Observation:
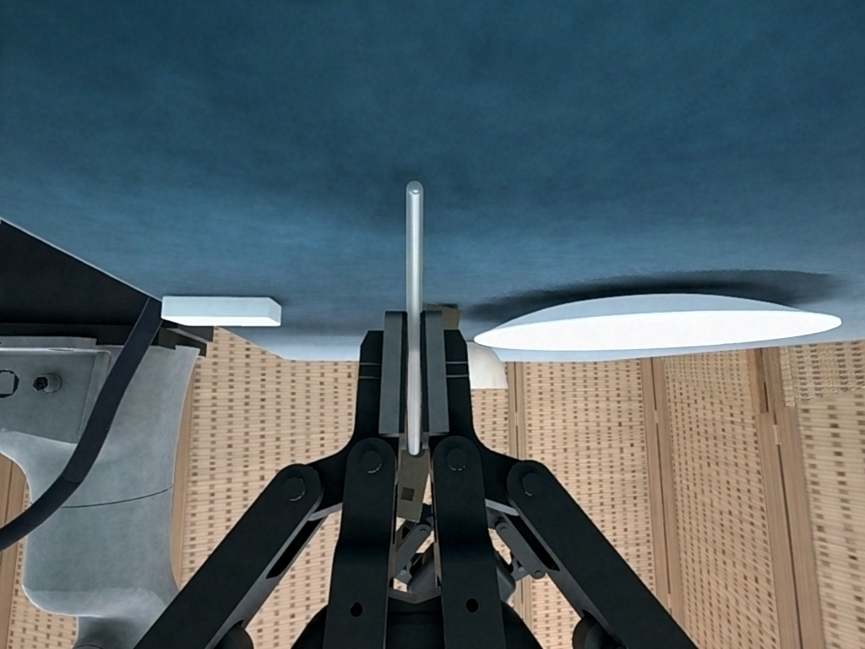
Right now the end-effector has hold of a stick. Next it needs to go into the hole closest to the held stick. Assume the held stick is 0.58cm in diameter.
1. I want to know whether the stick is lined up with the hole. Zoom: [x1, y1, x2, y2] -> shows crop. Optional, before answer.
[360, 410, 460, 510]
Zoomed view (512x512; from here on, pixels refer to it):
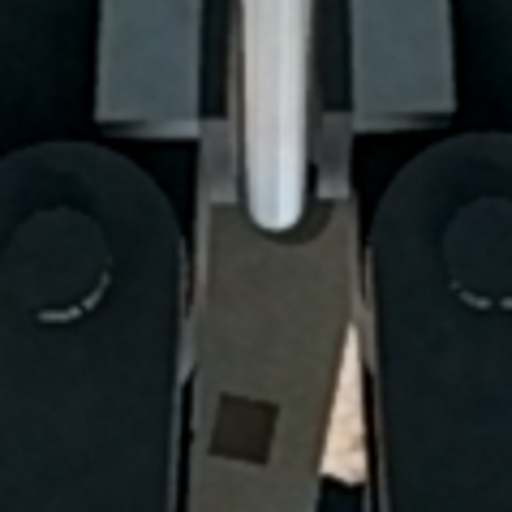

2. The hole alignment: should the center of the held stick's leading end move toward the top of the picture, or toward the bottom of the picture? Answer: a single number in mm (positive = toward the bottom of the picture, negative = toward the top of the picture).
1.7

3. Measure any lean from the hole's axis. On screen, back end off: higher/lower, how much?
Higher, 26°

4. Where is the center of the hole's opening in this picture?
(291, 201)

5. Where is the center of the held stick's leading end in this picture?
(275, 204)

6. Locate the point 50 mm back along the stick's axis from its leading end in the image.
(275, 29)

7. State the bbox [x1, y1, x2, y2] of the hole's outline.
[247, 157, 334, 246]

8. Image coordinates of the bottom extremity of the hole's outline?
(291, 246)

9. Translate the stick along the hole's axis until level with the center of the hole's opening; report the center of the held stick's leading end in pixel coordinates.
(276, 186)

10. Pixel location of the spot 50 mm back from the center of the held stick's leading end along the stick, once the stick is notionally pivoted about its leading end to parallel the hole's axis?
(270, 293)
